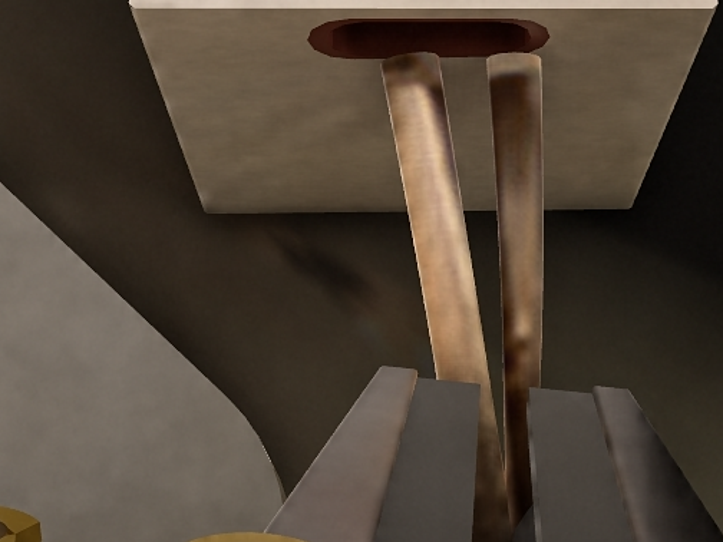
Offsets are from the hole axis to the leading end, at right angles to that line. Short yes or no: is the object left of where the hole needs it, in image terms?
No
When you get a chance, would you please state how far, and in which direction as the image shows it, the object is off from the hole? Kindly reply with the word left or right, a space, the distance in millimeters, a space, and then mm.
right 4.2 mm
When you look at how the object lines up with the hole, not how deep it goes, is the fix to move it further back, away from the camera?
No
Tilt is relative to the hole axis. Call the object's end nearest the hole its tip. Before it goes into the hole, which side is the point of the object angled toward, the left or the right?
It's angled toward the left.
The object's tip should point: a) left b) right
b
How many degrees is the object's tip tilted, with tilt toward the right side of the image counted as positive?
-3.8°
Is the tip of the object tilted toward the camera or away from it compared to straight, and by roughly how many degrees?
Away from the camera, 2.0°
